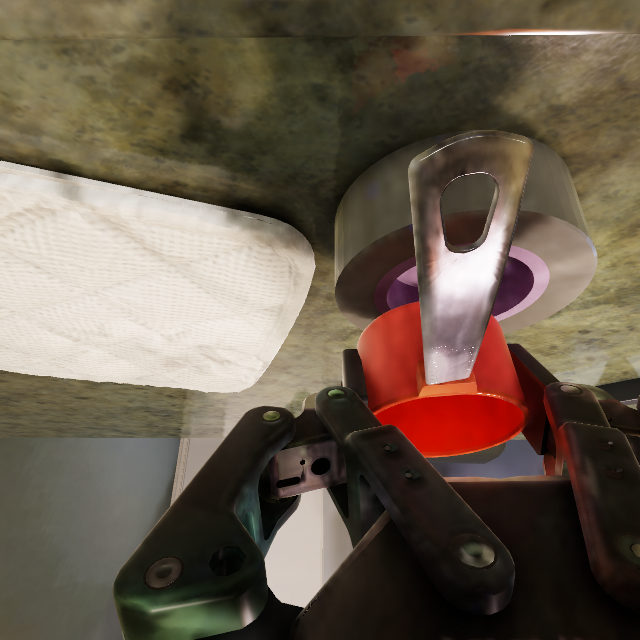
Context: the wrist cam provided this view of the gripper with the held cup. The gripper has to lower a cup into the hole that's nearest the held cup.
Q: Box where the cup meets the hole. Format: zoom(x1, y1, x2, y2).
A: zoom(220, 230, 600, 610)
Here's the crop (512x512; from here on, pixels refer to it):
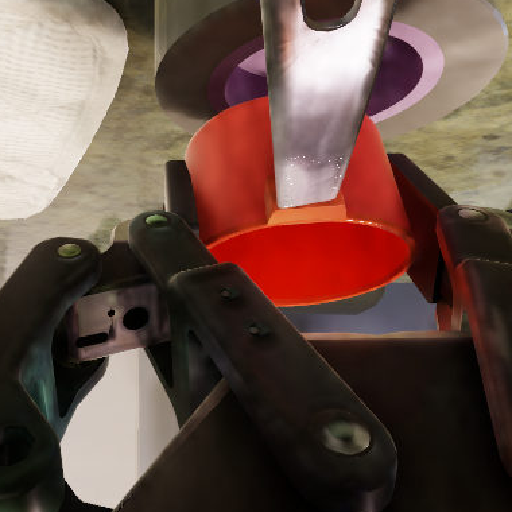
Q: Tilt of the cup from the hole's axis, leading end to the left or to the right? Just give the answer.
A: left
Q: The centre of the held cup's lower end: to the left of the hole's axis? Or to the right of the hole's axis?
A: left
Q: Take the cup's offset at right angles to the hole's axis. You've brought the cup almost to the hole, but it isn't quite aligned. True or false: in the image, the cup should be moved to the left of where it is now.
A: False
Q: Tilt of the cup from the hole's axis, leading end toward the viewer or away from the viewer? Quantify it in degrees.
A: away, 8°
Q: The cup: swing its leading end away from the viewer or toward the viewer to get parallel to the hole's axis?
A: toward
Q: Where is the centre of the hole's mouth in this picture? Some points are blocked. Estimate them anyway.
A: (320, 86)
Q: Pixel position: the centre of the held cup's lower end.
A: (277, 145)
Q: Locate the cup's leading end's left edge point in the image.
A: (190, 158)
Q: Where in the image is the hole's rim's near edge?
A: (316, 32)
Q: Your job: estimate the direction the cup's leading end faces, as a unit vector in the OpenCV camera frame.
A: [0.00, -0.81, 0.59]
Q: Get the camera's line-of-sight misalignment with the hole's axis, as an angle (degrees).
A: 60°
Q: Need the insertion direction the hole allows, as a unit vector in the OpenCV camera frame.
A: [0.01, -0.89, 0.46]
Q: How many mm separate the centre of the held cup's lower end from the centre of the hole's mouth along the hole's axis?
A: 16.8 mm
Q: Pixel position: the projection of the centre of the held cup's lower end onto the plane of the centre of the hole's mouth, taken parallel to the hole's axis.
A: (272, 91)
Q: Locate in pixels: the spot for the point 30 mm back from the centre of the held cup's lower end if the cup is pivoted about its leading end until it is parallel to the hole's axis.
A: (289, 254)
